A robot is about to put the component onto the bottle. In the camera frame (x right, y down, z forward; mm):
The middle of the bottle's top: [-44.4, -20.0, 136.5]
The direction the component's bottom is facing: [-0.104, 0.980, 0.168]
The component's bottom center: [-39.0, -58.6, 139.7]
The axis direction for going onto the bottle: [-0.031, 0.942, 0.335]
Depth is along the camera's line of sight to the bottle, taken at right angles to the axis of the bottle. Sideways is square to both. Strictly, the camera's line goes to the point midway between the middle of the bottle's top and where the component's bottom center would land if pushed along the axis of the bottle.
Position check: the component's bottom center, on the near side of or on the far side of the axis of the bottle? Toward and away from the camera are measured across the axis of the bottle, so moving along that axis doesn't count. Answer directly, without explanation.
far side
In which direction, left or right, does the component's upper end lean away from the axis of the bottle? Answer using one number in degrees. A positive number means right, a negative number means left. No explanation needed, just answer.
7
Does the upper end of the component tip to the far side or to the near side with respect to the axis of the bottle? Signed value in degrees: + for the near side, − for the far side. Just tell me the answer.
-8
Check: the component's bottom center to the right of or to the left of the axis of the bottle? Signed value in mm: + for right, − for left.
8.6
